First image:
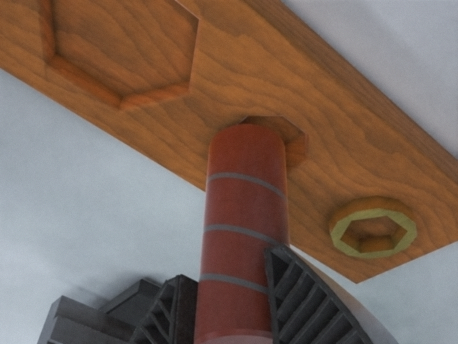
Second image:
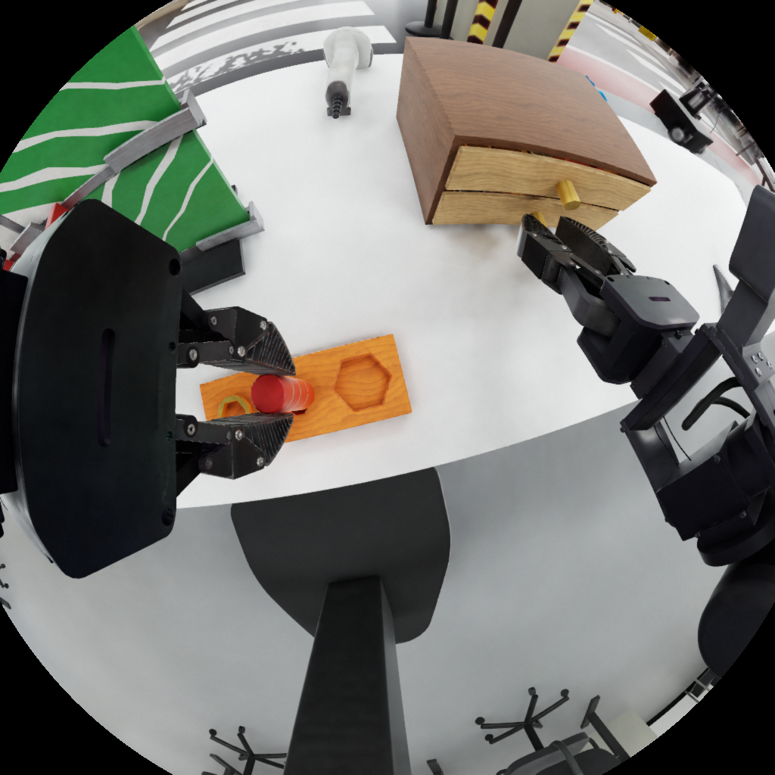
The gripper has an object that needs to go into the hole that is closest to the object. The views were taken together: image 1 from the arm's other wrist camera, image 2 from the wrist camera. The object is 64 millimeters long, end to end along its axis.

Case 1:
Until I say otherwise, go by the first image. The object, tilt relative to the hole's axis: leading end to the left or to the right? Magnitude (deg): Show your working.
Leading end at [246, 148]
50 mm back along its center line: [245, 296]
If it were straight, that would be at [234, 288]
The difference has a component of 11.4 px to the right
At about 4.0 px/mm, that's 11.4 / 4.0 = 2.8 mm
Its tail end leans asin(2.8 / 50) = 3° that way, so its leading end points to the left
=> 3° left

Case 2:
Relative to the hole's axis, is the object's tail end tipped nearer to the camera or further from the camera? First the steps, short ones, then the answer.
Leading end at [246, 148]
50 mm back along its center line: [245, 296]
If it were straight, that would be at [234, 288]
The difference has a component of 7.6 px further from the camera
At about 2.01 px/mm, that's 7.6 / 2.01 = 3.8 mm
Its tail end leans asin(3.8 / 50) = 4° that way, so its leading end points nearer to the camera
=> further
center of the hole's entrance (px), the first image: [266, 148]
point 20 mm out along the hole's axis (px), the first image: [263, 194]
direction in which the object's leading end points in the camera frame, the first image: [0.03, -0.78, 0.63]
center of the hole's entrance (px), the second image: [294, 399]
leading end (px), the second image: [300, 394]
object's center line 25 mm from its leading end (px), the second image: [289, 394]
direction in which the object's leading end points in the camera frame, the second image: [0.04, 0.03, 1.00]
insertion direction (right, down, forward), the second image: [-0.06, 0.03, 1.00]
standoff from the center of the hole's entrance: 3.2 mm
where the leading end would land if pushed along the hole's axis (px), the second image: [301, 394]
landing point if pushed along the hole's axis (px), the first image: [247, 141]

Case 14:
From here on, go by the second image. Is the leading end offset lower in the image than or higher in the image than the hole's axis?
higher
